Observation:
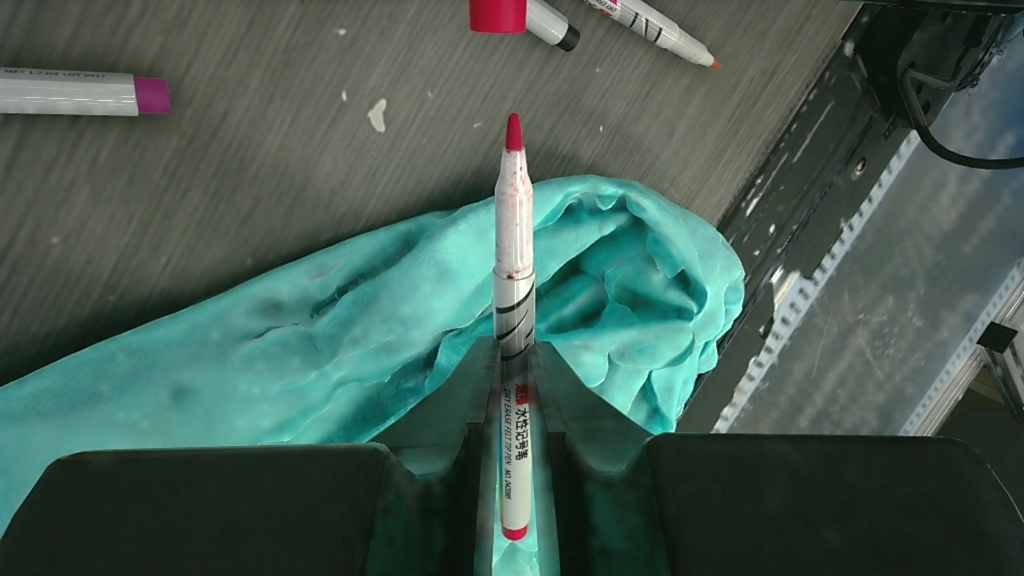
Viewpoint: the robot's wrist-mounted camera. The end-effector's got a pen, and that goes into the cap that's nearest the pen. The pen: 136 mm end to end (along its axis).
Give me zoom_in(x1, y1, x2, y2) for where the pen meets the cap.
zoom_in(360, 0, 650, 290)
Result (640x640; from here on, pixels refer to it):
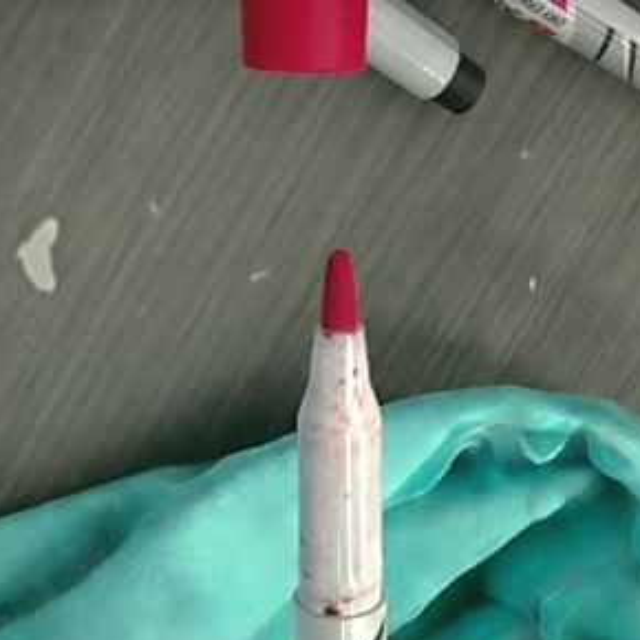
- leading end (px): [339, 249]
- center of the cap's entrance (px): [304, 68]

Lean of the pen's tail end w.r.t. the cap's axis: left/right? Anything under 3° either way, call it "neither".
neither

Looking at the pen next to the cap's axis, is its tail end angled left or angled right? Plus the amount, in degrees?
1.1° right
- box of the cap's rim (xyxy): [252, 64, 356, 72]
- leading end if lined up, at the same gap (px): [303, 239]
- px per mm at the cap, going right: 11.5
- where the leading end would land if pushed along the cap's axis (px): [342, 72]

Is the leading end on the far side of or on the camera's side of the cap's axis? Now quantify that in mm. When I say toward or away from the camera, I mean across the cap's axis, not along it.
Hard to tell from this view: somewhere between 6 mm to the camera's side and 5 mm to the far side. I'd look again from closer, or from another side.
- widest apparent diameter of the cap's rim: 104 px
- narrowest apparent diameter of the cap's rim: 8 px
